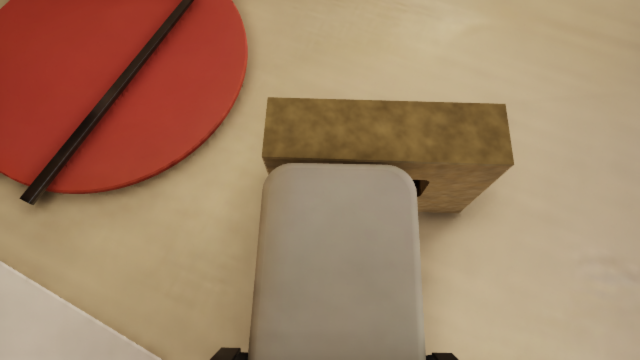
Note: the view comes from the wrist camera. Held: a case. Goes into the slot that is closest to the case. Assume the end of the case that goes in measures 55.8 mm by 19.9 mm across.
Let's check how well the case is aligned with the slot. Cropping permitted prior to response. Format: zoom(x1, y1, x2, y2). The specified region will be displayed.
zoom(150, 10, 500, 360)
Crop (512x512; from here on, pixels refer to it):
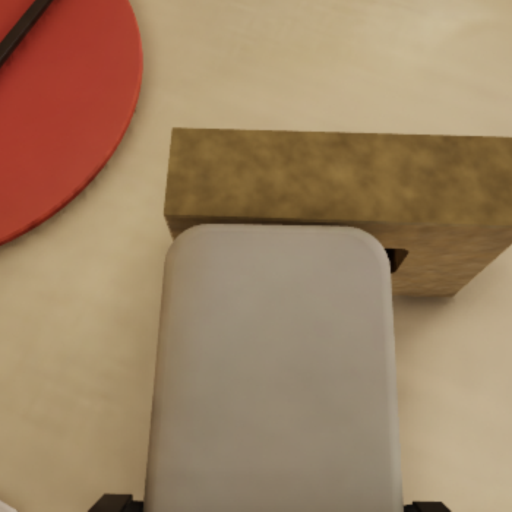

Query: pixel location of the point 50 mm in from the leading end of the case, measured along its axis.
(273, 433)

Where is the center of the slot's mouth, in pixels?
(306, 259)

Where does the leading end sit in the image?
(276, 236)

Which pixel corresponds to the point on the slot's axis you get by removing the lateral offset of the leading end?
(306, 269)

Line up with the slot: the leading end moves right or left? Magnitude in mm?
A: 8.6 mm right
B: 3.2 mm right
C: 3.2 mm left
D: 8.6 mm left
A

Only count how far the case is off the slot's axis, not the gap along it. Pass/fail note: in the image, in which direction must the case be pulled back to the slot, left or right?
Right

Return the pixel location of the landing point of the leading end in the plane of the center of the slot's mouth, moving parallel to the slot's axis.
(277, 224)

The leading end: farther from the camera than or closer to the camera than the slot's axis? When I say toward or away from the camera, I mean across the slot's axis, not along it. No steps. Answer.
Closer

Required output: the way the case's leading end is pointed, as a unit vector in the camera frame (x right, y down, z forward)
[0.03, -0.94, 0.35]

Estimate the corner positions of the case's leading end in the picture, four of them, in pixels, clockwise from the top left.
(187, 220), (368, 223), (357, 250), (196, 247)

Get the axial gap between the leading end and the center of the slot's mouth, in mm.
3.5 mm
